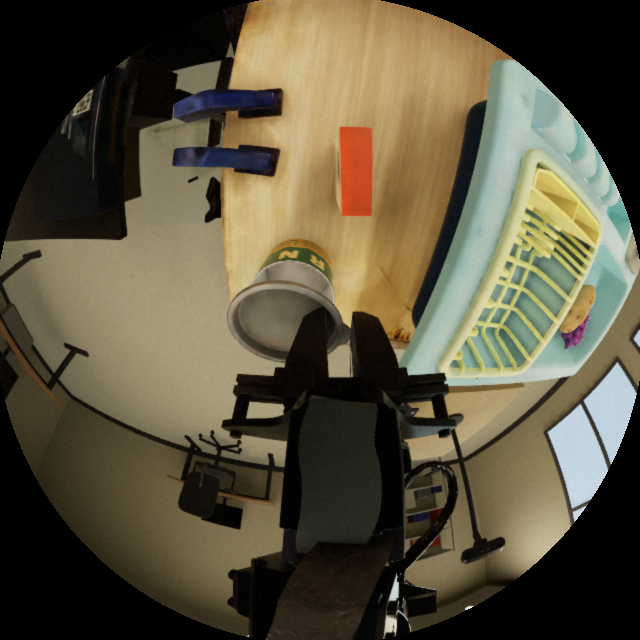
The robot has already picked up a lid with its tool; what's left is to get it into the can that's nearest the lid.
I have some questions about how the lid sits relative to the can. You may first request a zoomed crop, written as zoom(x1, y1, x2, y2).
zoom(190, 160, 410, 380)
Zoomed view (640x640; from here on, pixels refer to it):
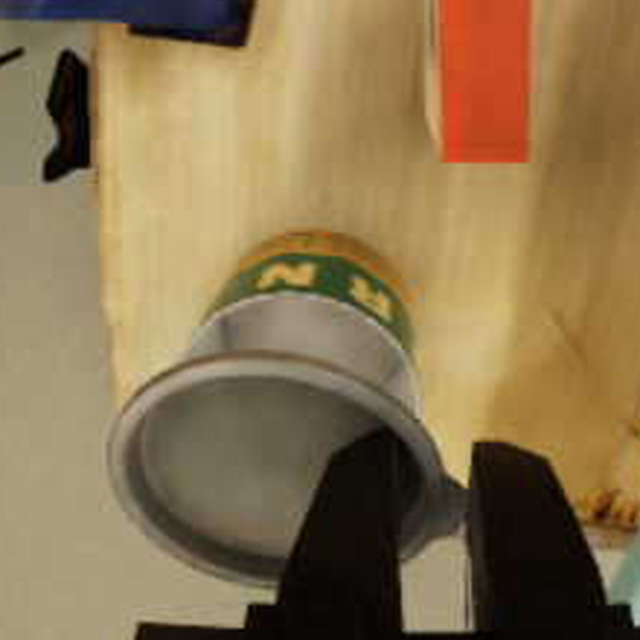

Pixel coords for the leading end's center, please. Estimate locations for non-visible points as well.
(278, 466)

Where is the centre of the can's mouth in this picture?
(295, 407)

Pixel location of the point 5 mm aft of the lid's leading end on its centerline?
(275, 484)

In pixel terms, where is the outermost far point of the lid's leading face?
(260, 548)

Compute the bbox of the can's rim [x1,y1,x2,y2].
[179, 296, 415, 498]

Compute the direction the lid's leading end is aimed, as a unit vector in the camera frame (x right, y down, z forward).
[0.03, -0.72, 0.69]

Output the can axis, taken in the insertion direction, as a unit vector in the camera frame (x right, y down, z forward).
[0.02, -0.62, 0.78]

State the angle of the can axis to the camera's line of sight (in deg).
34 degrees

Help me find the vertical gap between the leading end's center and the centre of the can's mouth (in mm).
37.3 mm

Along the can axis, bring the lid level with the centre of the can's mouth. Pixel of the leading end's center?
(300, 373)

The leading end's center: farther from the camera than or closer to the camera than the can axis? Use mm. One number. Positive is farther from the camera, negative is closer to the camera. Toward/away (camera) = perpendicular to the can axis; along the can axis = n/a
-10.5

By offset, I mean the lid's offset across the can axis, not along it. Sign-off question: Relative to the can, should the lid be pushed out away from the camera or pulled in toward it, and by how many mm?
Out away from the camera, 10.5 mm

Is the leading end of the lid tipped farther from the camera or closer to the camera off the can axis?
closer

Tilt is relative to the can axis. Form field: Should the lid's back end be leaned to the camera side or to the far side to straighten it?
The back end should be leaned 8° to the camera side.
